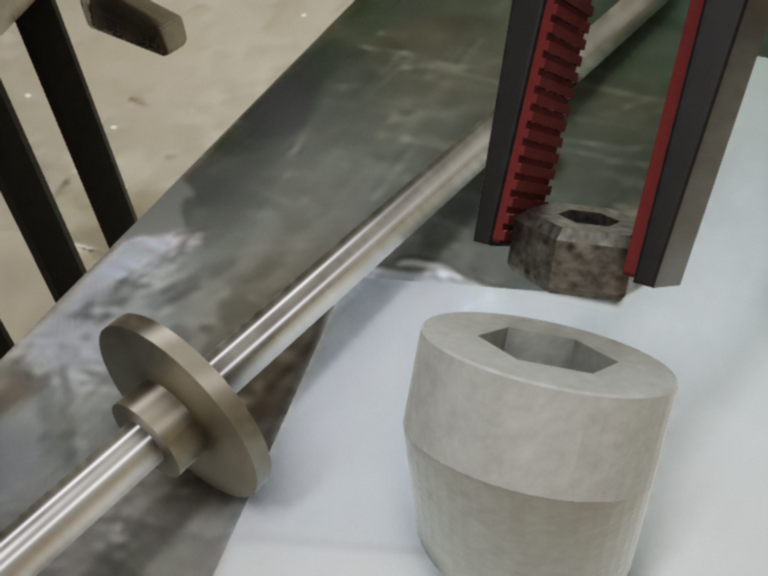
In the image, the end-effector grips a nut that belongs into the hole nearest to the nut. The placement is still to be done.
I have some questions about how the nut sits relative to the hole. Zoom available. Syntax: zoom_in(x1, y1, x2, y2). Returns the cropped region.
zoom_in(420, 120, 700, 400)
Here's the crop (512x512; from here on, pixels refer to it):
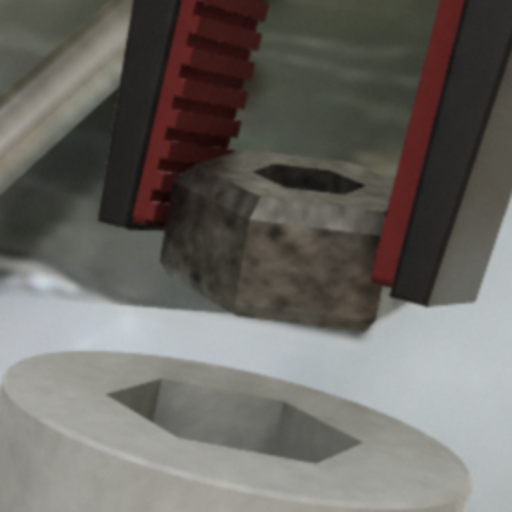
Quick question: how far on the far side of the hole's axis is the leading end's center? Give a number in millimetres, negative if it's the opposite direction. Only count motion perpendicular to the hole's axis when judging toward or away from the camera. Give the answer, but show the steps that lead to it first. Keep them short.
Leading end at [288, 290], hole at [234, 418]
Gap along the axis ≈ 19.1 mm
Pushed straight in, it lands at [257, 426]
Its miss has a component of 2.3 px toward the camera
Scale that way ≈ 1.76 px/mm
Offset = 2.3 / 1.76 = 1.3 mm
So: -1.3
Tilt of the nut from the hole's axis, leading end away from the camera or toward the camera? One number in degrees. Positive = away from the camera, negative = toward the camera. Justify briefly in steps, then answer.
If it were straight, the nut would be seen about 81° from end-on
It's seen about 74° from end-on
Its back end leans 81 - 74 = 7° toward the camera, so its leading end points away from the camera
So: 7
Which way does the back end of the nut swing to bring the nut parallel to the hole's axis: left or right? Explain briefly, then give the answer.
Leading end at [288, 290]
10 mm back along its center line: [301, 219]
If it were straight, that would be at [304, 218]
The difference has a component of 3.2 px left
At about 7.73 px/mm, that's 3.2 / 7.73 = 0.4 mm
Its back end leans asin(0.4 / 10) = 2° that way, so its leading end points right
So: Right
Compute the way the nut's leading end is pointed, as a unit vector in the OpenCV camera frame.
[-0.11, 0.94, 0.32]
